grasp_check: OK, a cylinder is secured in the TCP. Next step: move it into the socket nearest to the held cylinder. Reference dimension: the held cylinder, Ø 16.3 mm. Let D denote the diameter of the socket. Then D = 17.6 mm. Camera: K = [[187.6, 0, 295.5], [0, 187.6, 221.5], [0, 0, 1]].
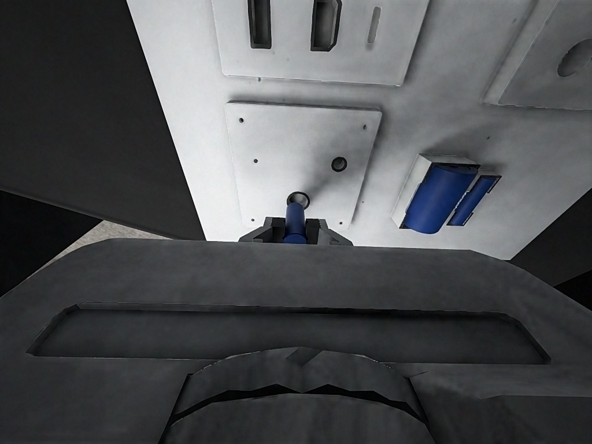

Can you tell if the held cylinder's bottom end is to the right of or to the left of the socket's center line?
left

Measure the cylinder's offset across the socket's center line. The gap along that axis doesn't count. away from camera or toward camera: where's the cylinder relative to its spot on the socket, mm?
away from camera, 3 mm

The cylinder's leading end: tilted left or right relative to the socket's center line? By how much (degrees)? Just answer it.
0°

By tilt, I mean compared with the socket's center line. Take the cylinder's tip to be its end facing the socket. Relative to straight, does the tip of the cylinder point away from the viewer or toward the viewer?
away

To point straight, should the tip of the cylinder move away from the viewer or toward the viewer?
toward

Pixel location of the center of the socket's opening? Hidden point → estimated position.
(298, 202)

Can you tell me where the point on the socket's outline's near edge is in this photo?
(298, 193)

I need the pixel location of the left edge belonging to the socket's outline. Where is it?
(288, 202)

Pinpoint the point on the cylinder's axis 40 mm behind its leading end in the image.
(295, 235)

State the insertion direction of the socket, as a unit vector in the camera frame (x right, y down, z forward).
[-0.01, -0.61, 0.79]

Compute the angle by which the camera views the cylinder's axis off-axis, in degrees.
27°

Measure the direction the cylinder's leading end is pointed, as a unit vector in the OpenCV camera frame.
[-0.01, -0.51, 0.86]

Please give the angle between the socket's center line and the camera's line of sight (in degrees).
32°

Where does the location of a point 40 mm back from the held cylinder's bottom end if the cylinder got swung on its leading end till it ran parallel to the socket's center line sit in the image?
(295, 240)

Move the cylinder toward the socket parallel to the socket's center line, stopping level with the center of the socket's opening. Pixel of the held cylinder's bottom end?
(295, 204)

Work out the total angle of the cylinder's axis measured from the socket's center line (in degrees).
7°
